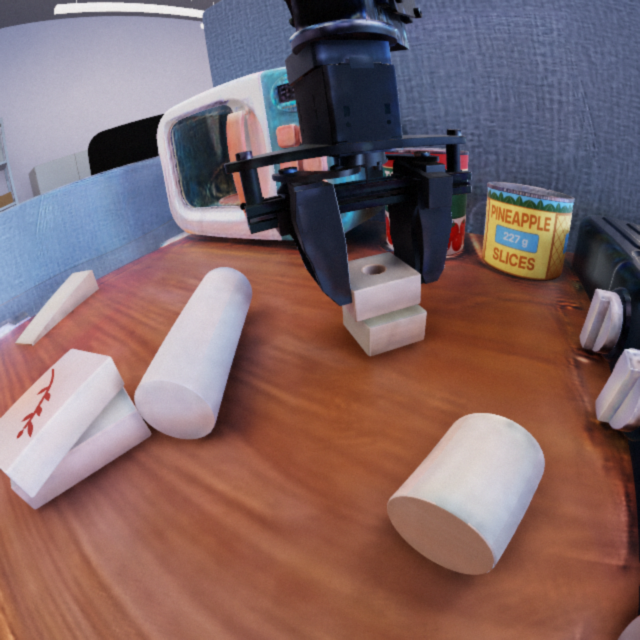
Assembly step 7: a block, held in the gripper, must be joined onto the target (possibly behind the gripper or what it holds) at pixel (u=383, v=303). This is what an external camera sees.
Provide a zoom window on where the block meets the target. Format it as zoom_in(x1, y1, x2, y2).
zoom_in(280, 190, 480, 390)
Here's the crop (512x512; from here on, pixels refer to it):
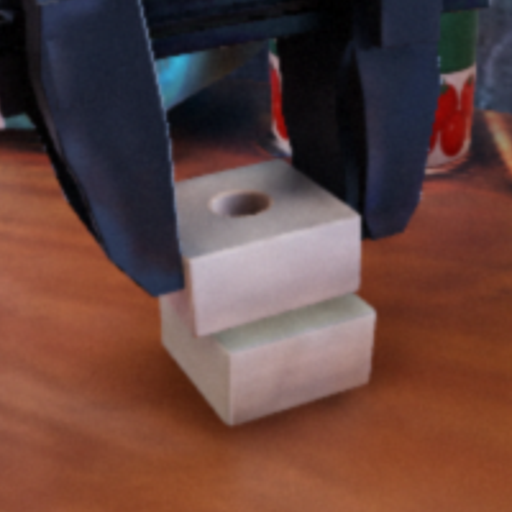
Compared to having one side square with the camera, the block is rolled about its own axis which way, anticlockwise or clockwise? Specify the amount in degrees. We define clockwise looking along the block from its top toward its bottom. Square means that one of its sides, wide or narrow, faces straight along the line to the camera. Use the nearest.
23° anticlockwise
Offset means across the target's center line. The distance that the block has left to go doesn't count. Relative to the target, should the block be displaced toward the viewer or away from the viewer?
Toward the viewer
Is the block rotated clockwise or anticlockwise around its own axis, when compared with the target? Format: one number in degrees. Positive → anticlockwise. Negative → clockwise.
-3
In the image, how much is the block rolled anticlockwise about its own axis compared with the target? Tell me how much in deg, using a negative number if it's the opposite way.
-3
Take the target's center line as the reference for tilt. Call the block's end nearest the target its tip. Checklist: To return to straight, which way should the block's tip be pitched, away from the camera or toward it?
The tip should be pitched 2° toward the camera.
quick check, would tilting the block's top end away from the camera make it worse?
no
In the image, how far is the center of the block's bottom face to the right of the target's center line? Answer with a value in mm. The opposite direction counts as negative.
-3.5
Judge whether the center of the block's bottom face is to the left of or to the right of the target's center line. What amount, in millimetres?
3.5 mm left
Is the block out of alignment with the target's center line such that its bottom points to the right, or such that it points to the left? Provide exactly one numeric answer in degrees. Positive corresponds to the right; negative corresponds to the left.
3
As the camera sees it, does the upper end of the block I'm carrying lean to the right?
No
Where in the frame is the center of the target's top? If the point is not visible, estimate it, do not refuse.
(263, 291)
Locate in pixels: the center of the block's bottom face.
(244, 276)
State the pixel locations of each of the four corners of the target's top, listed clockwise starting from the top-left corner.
(155, 274), (292, 242), (379, 310), (226, 353)
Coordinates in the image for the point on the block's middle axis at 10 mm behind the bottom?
(241, 226)
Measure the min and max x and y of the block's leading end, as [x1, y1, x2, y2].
[136, 224, 361, 340]
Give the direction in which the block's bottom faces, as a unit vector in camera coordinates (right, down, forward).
[0.14, 0.83, 0.54]
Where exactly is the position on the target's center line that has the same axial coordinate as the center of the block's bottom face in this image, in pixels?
(263, 280)
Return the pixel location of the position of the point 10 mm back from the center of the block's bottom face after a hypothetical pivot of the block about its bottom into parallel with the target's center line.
(243, 225)
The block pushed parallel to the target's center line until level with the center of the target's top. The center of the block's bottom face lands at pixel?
(244, 286)
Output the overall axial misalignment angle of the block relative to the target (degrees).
3
